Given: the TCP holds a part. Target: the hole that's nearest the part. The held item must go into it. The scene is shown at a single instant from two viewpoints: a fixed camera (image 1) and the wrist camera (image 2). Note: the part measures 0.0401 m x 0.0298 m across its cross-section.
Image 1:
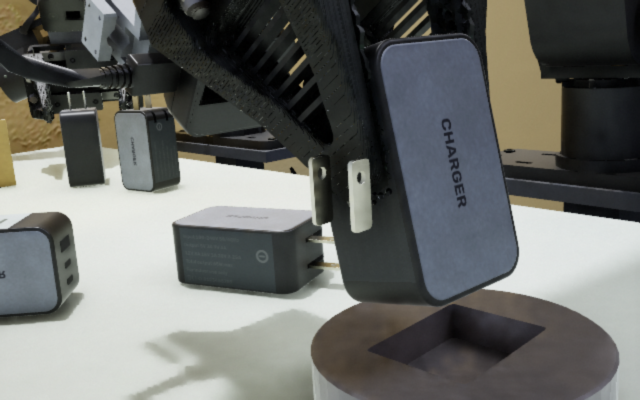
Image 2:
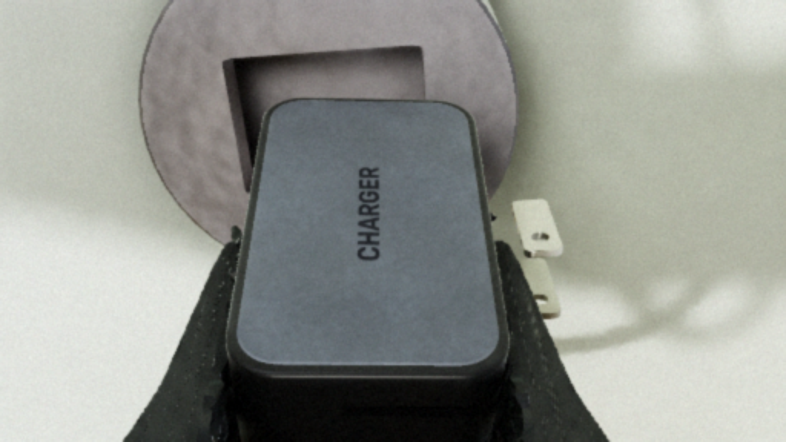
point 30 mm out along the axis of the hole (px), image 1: (456, 237)
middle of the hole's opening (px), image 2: (329, 123)
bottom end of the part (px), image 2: (368, 156)
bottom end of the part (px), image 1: (436, 290)
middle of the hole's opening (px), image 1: (458, 338)
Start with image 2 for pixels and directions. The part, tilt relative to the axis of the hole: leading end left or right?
left
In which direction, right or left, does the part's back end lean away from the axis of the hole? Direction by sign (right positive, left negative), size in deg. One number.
1.8
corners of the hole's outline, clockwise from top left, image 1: (365, 350), (452, 303), (547, 327), (465, 385)
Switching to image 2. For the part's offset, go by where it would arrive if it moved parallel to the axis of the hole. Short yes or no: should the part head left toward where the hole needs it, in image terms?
Yes
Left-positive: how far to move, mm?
8.8 mm
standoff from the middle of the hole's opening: 17.3 mm
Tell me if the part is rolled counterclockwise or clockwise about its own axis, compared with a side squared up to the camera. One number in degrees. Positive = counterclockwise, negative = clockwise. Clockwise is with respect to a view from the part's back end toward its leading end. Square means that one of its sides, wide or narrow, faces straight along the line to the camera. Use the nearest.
-0.6
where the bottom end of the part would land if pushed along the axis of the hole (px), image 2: (369, 123)
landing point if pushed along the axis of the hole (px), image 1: (438, 349)
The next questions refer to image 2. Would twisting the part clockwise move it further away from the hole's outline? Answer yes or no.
Yes
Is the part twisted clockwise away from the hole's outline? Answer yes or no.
Yes
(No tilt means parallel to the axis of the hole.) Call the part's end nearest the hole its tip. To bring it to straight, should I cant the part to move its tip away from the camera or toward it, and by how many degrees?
Tip away from the camera, 12.3°
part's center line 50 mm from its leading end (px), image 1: (399, 109)
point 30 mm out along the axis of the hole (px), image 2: (321, 185)
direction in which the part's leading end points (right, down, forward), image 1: [0.21, 0.98, 0.06]
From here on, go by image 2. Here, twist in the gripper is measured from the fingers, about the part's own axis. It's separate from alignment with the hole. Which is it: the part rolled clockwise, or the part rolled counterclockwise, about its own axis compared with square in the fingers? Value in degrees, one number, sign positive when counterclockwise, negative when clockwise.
-1.1
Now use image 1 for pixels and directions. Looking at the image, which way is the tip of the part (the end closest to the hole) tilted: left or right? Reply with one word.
right
